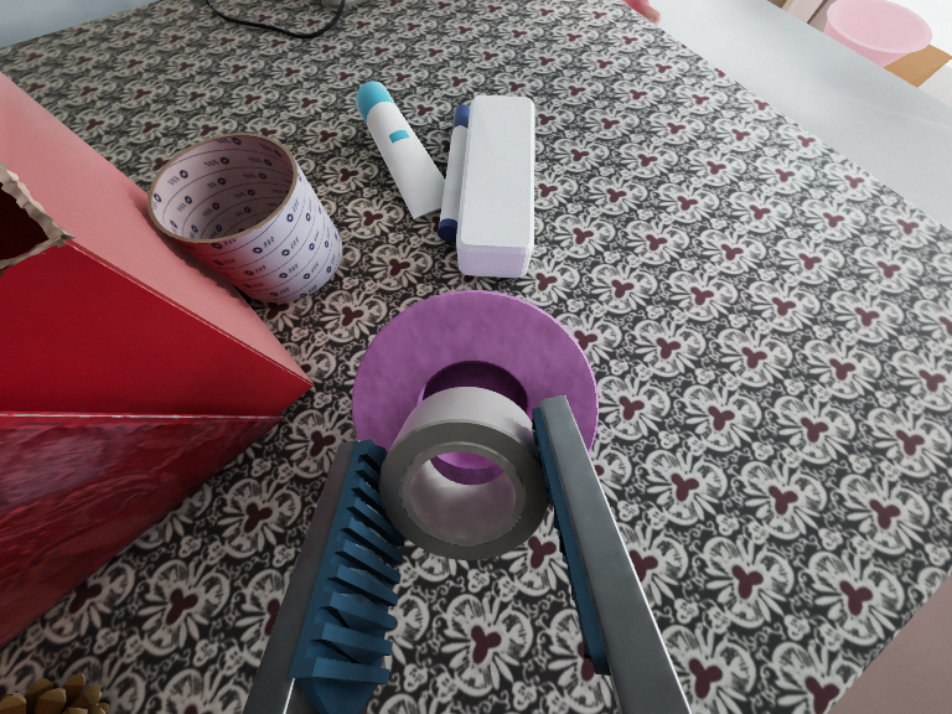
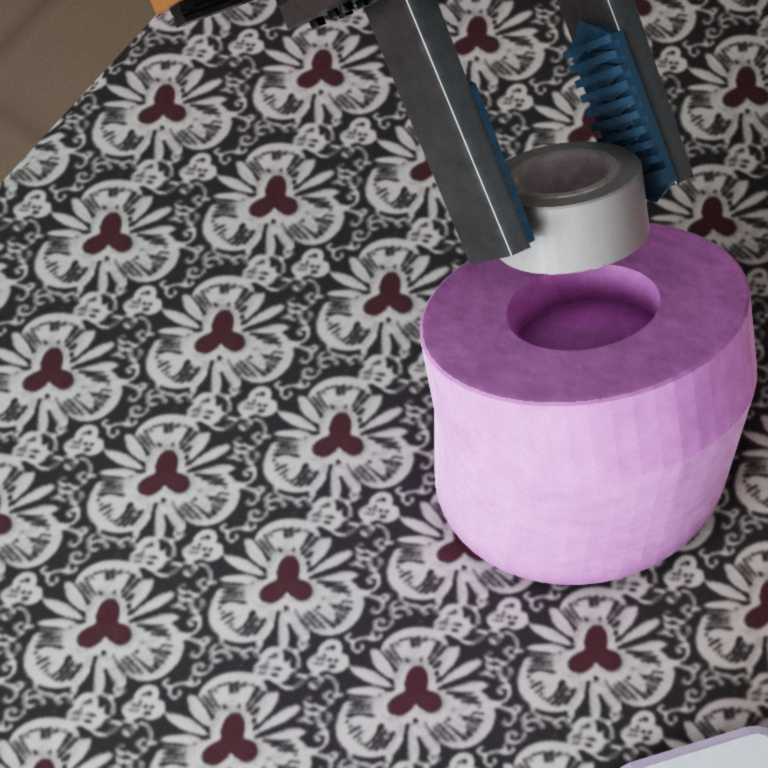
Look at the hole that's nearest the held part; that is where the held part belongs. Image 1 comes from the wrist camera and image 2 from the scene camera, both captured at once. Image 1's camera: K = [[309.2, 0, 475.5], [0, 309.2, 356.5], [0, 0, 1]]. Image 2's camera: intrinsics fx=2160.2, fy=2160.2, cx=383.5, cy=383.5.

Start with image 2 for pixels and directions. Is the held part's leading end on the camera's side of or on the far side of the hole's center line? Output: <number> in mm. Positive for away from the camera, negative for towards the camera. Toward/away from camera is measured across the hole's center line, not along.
1.9
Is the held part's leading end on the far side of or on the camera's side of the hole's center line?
Far side
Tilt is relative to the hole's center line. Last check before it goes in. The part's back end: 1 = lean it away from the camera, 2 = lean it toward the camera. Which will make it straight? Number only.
2
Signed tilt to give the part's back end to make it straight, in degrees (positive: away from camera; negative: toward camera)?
-6°
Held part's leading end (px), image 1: (469, 449)
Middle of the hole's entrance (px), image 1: (473, 416)
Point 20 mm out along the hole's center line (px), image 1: (470, 445)
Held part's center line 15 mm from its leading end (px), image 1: (463, 486)
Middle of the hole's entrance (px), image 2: (582, 306)
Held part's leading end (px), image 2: (572, 239)
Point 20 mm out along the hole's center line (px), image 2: (573, 240)
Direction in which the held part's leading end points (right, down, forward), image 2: [0.17, 0.86, 0.48]
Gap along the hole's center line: 19.4 mm
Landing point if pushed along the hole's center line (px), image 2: (581, 302)
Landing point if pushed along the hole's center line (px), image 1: (472, 421)
